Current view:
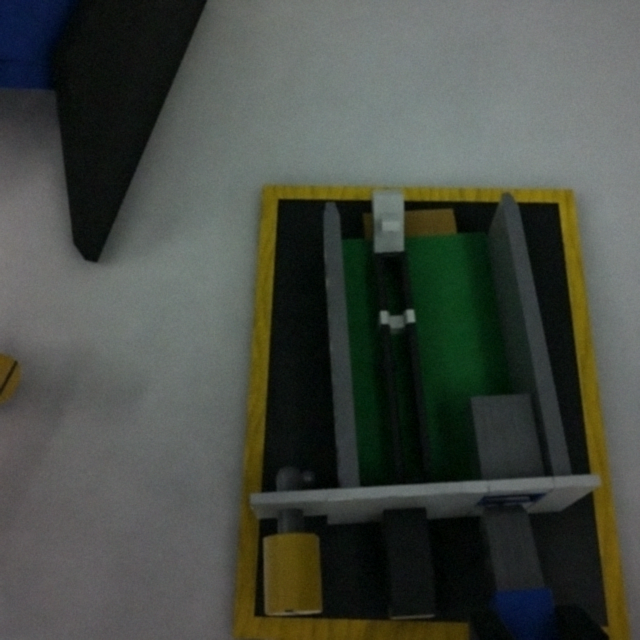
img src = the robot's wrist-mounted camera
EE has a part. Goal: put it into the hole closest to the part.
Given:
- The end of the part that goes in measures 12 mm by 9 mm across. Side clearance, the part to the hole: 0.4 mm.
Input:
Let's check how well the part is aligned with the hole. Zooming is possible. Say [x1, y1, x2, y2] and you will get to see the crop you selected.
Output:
[380, 430, 590, 640]
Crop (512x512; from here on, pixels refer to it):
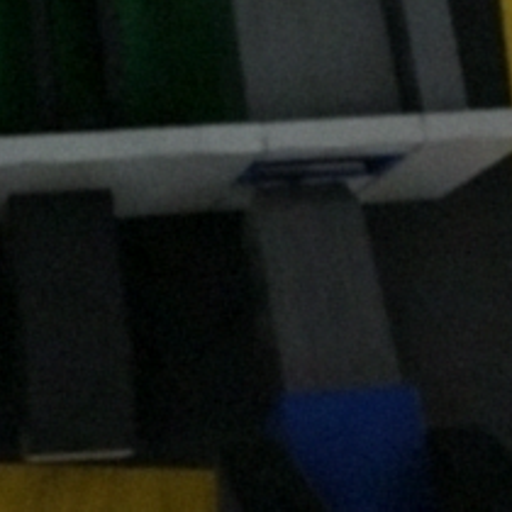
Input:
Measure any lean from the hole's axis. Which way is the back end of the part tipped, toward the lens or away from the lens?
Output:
Toward the lens
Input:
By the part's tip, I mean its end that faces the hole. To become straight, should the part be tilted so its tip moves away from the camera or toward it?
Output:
It should be tilted so its tip moves toward the camera.
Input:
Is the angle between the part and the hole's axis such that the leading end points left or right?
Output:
Left
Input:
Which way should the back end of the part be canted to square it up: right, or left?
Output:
It should be canted left.
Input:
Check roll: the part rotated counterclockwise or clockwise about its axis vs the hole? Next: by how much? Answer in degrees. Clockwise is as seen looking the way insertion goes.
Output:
Counterclockwise, 1°
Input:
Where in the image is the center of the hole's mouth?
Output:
(319, 169)
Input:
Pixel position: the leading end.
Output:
(294, 193)
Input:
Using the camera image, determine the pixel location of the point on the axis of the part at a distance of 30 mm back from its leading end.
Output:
(351, 474)
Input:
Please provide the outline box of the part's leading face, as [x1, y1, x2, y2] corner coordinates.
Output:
[241, 177, 349, 209]
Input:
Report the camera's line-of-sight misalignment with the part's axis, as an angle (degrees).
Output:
71°
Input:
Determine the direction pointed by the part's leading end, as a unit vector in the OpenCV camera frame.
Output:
[-0.05, -0.81, 0.58]
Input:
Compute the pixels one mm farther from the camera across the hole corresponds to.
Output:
1.6
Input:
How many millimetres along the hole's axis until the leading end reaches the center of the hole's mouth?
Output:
2.4 mm
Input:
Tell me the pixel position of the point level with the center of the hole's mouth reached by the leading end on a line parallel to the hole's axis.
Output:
(291, 172)
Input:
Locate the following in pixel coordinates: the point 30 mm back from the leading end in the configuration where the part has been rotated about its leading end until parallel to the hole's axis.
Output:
(339, 481)
